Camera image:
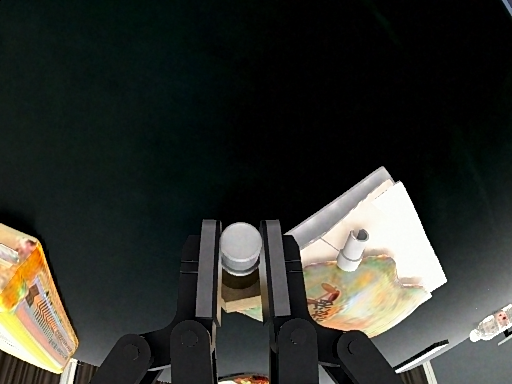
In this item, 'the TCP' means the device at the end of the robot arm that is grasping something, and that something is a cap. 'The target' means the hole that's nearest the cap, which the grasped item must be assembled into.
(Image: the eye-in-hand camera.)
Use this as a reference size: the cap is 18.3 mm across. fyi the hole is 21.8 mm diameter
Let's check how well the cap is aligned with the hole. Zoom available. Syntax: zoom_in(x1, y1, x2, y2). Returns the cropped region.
zoom_in(200, 210, 300, 310)
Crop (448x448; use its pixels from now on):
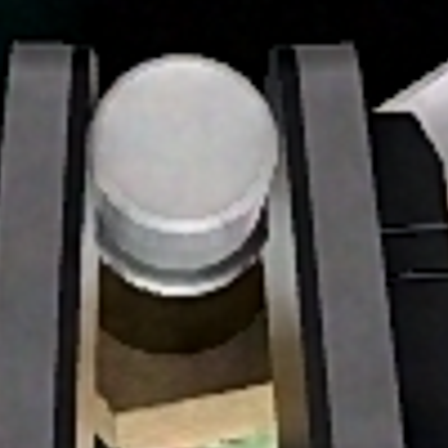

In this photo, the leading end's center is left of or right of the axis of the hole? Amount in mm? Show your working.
Leading end at (178,201), hole at (172,255)
Gap along the axis ≈ 14.2 mm
Pushed straight in, it lands at (175,252)
Its miss has a component of 2.7 px right
Scale that way ≈ 9.55 px/mm
Offset = 2.7 / 9.55 = 0.3 mm
So: right, 0.3 mm

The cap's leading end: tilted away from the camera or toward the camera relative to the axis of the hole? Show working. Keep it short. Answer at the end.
If it were straight, the cap would be seen about 23° from end-on
It's seen about 15° from end-on
Its back end leans 23 - 15 = 8° toward the camera, so its leading end points away from the camera
So: away

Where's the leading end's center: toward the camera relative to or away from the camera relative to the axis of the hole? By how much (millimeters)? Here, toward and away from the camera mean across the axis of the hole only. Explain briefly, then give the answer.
Leading end at (178,201), hole at (172,255)
Gap along the axis ≈ 14.2 mm
Pushed straight in, it lands at (175,252)
Its miss has a component of 3.3 px away from the camera
Scale that way ≈ 8.85 px/mm
Offset = 3.3 / 8.85 = 0.4 mm
So: away, 0.4 mm
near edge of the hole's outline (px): (166,356)
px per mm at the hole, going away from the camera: 8.9
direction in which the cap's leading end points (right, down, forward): [-0.08, 0.48, 0.87]
